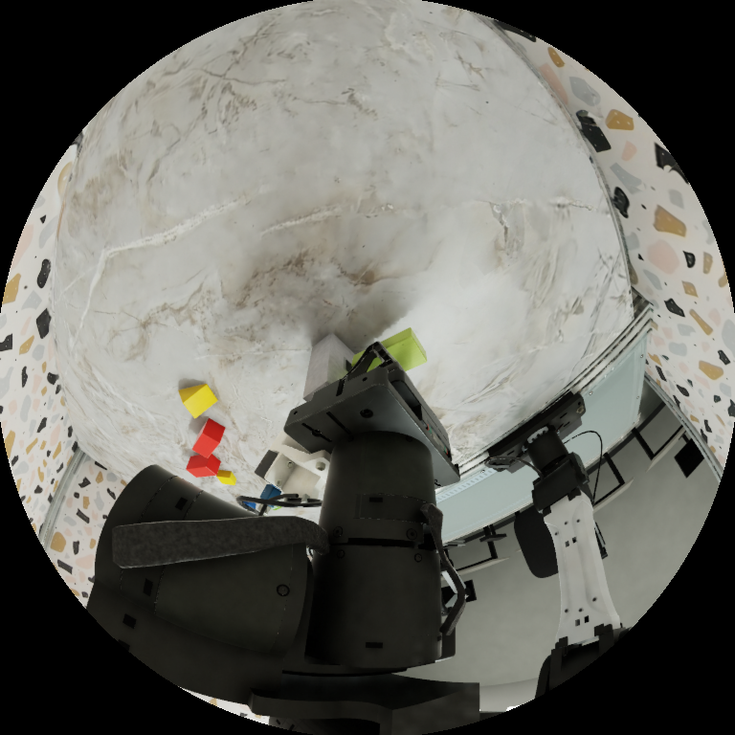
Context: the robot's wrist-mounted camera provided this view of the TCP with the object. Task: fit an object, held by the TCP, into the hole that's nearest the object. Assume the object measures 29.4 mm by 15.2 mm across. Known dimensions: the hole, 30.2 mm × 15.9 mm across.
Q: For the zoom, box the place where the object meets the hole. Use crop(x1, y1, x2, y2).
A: crop(320, 320, 430, 430)
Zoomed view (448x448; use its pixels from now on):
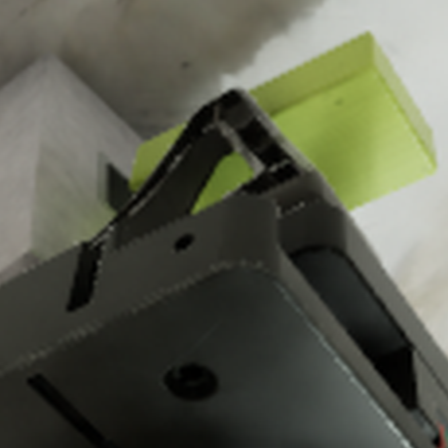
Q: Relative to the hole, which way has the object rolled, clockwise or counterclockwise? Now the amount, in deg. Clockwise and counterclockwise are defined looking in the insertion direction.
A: clockwise, 5.0°
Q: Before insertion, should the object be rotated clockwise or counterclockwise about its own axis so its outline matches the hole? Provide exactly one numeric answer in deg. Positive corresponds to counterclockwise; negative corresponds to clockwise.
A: 5.0
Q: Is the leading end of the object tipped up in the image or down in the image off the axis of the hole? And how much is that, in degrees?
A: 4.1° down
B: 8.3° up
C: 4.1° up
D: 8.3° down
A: B
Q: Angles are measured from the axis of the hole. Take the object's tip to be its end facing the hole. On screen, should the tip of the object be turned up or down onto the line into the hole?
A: down
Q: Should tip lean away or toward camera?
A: toward
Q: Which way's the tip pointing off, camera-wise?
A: Away from the camera.
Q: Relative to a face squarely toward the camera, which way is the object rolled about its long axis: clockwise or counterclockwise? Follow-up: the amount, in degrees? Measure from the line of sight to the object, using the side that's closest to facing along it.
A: counterclockwise, 30.7°
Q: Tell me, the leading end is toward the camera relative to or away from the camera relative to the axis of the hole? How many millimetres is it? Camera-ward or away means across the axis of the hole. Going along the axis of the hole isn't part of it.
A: Hard to tell from this view: somewhere between 2.0 mm toward and 8.0 mm away. I'd look again from closer, or from another side.
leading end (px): (169, 211)
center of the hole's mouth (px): (151, 223)
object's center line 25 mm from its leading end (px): (266, 166)
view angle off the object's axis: 64.7°
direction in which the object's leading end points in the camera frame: [-0.83, 0.39, 0.40]
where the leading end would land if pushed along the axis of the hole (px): (152, 223)
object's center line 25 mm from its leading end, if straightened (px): (259, 149)
